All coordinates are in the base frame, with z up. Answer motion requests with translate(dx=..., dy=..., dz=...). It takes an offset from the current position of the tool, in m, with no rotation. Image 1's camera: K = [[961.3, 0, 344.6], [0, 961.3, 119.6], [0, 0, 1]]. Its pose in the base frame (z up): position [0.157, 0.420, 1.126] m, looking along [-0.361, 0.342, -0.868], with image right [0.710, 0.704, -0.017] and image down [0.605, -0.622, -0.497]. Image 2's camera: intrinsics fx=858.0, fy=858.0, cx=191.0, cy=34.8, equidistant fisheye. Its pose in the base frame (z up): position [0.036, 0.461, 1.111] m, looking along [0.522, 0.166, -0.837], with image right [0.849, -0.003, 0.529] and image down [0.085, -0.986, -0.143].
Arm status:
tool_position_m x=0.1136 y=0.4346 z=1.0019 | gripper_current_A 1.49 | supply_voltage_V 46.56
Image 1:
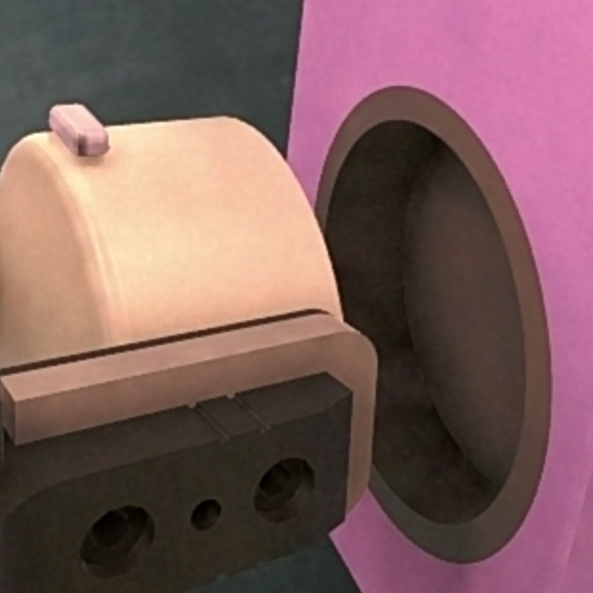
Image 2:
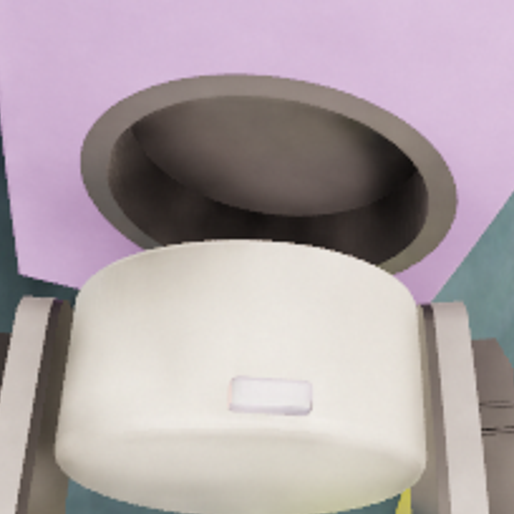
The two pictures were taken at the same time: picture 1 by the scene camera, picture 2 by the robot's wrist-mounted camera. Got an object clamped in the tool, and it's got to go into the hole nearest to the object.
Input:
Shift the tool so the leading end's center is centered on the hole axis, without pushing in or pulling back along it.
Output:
translate(dx=0.0017, dy=-0.0023, dz=-0.0029)

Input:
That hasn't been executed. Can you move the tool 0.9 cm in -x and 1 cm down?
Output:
translate(dx=-0.0090, dy=0.0000, dz=-0.0100)

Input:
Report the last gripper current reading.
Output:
1.49 A
